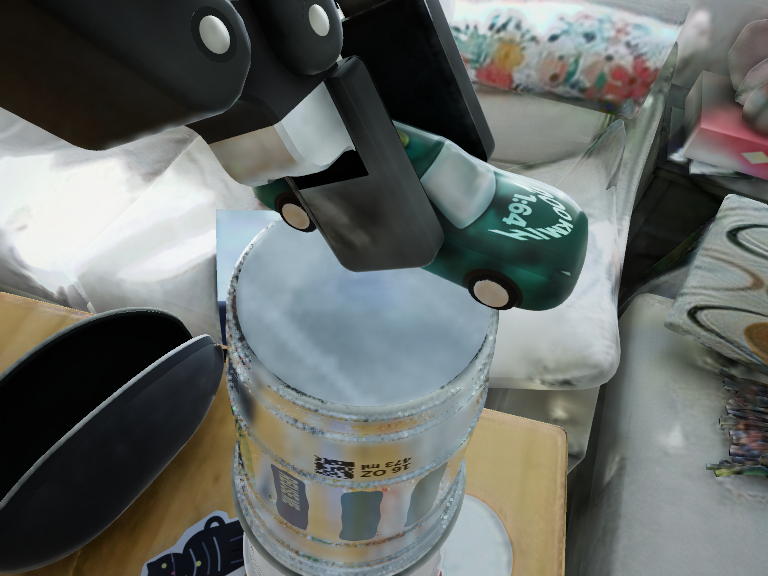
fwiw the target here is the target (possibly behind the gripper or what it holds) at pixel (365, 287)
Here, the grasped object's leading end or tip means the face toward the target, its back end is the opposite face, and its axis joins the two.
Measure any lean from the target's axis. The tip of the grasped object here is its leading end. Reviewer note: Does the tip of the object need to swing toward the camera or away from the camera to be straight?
The tip needs to swing 2° away from the camera.

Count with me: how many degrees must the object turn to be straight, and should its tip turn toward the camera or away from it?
2 degrees, away from the camera.

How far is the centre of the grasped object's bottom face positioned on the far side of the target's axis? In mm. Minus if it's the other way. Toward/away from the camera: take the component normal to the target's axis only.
+4.0

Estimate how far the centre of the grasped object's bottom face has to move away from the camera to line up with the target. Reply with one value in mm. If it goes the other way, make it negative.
-4.0

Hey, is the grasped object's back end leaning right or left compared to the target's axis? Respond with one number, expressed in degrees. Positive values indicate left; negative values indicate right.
+1
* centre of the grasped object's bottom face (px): (410, 224)
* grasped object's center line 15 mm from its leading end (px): (418, 170)
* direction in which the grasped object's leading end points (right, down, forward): [-0.06, 0.62, 0.78]
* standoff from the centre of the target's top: 19.5 mm
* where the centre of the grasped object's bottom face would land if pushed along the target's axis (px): (401, 279)
